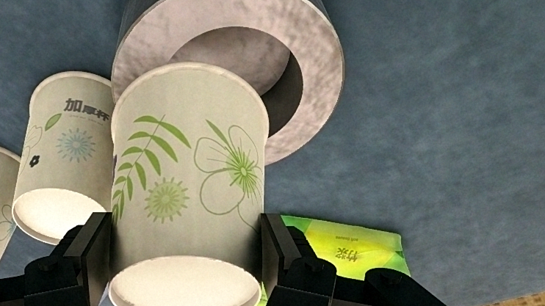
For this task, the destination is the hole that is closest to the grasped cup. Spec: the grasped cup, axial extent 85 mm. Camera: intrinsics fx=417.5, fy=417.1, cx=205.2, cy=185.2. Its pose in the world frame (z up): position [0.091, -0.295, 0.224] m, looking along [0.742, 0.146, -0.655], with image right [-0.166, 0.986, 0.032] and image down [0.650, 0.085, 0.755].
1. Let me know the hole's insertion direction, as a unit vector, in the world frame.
[0.00, 0.00, -1.00]
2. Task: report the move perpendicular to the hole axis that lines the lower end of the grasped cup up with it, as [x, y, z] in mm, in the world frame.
[-3.7, 20.3, 0.0]
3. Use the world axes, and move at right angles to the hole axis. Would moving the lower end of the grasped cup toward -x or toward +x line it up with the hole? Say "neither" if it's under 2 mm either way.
-x
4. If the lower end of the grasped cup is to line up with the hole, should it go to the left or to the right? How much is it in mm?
Right, 20.6 mm
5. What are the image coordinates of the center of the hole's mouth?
x=227, y=96
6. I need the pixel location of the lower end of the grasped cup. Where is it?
x=187, y=130
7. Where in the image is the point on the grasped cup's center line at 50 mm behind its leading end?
x=185, y=214
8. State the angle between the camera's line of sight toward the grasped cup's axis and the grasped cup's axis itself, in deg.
41 deg
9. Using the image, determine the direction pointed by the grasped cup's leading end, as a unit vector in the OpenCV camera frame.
[-0.01, -0.75, 0.66]
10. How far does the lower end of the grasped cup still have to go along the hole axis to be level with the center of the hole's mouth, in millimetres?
25.0 mm
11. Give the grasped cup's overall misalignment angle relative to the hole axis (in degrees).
1 deg
